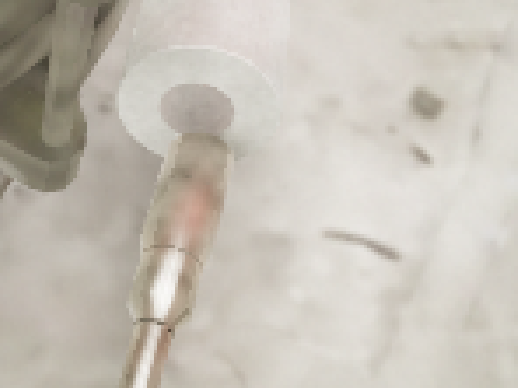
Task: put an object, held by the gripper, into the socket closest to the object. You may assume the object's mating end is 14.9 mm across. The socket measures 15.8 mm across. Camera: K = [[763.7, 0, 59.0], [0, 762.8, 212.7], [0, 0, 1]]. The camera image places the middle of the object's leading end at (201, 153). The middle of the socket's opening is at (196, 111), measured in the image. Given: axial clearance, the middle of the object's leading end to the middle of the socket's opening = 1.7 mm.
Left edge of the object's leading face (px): (168, 146)
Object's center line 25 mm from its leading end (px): (177, 243)
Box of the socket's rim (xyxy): [158, 82, 235, 137]
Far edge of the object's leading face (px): (197, 174)
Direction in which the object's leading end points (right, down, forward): [0.30, -0.77, 0.56]
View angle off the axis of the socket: 44.5 deg
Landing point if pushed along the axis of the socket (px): (202, 147)
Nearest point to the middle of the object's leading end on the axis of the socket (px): (195, 116)

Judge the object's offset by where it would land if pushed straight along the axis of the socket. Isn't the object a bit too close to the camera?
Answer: No

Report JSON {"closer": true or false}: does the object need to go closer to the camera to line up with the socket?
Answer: {"closer": true}

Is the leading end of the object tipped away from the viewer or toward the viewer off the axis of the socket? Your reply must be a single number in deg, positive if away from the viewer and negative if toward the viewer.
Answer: -0.8

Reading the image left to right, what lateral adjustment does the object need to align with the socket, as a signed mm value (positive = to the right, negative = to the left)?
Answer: -3 mm

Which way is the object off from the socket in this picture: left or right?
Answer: right
